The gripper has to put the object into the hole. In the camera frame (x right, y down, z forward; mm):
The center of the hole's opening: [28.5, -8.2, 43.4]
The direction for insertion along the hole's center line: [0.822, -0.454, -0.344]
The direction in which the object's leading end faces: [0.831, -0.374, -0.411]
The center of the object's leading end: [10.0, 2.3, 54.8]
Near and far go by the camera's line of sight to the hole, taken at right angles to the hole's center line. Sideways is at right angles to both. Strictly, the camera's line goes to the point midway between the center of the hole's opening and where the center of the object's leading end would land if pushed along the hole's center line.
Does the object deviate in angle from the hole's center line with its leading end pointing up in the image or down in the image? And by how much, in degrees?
Down, 4.8 degrees
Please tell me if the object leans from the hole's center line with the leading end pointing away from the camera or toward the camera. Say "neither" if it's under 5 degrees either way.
neither
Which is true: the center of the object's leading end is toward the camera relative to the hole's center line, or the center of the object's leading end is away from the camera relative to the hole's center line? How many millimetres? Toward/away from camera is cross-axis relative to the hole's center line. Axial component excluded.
Away, 3.3 mm
